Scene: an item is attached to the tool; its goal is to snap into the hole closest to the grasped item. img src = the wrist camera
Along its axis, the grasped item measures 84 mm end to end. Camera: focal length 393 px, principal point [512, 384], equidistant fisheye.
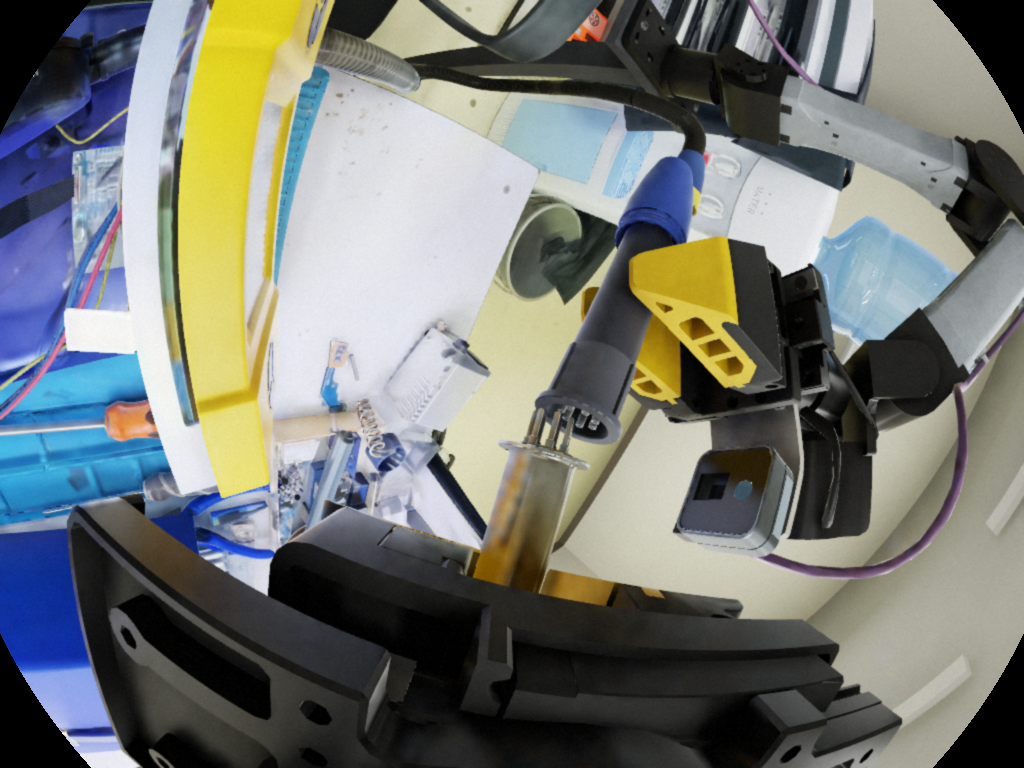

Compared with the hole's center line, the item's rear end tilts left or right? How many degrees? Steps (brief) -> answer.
Leading end at [555, 415]
50 mm back along its center line: [509, 570]
If it were straight, that would be at [481, 562]
The difference has a component of 29.2 px right
At about 3.43 px/mm, that's 29.2 / 3.43 = 8.5 mm
Its rear end leans asin(8.5 / 50) = 10° that way, so its leading end points left
Answer: Right, 10°
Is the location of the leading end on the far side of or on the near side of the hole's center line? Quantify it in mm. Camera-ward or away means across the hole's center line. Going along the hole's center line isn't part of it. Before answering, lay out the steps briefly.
Leading end at [555, 415], hole at [576, 422]
Gap along the axis ≈ 2.4 mm
Pushed straight in, it lands at [558, 408]
Its miss has a component of 4.8 px to the near side
Scale that way ≈ 1.18 px/mm
Offset = 4.8 / 1.18 = 4.1 mm
Answer: Near side, 4.1 mm
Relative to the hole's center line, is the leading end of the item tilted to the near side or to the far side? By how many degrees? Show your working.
If it were straight, the item would be seen about 69° from end-on
It's seen about 78° from end-on
Its rear end leans 78 - 69 = 9° to the far side, so its leading end points to the near side
Answer: Near side, 9°
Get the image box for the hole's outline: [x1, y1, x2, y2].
[546, 403, 607, 438]
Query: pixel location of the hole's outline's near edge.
[582, 410]
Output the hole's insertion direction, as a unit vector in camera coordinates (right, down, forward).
[0.44, -0.81, 0.38]
